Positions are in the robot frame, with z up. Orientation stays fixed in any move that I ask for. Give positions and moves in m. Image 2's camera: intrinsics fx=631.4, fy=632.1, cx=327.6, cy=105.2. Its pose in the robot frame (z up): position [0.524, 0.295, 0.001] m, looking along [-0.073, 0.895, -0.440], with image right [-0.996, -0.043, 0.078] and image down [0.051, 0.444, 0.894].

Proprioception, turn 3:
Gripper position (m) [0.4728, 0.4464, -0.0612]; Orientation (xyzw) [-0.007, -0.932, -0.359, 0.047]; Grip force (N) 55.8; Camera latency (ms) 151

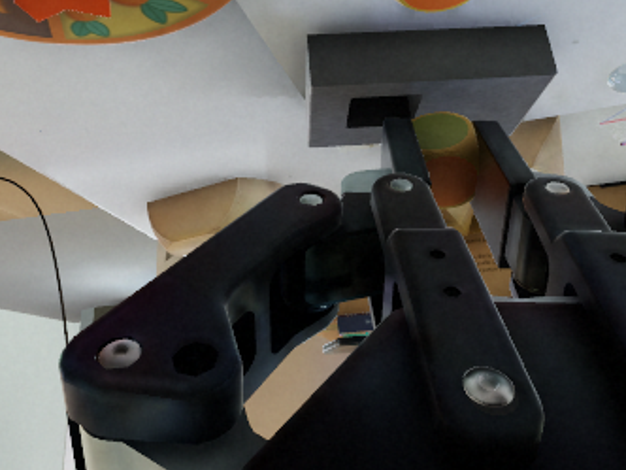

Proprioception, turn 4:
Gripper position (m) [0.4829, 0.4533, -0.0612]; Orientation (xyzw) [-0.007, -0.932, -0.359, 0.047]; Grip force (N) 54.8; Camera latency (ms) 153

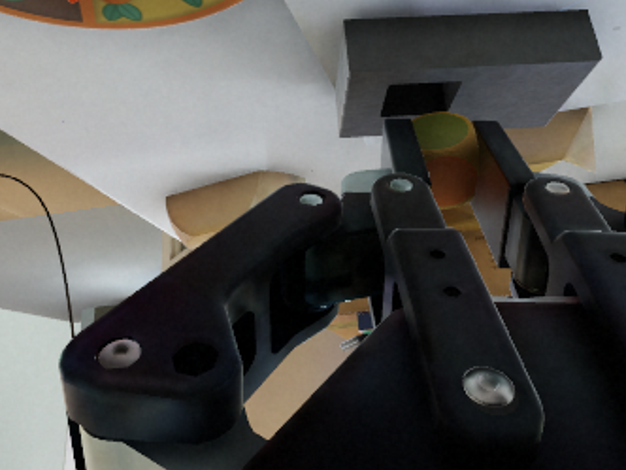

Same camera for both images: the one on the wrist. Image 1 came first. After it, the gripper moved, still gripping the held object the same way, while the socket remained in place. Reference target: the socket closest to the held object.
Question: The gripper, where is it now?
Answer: [0.4829, 0.4533, -0.0612]
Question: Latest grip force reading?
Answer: 54.8 N
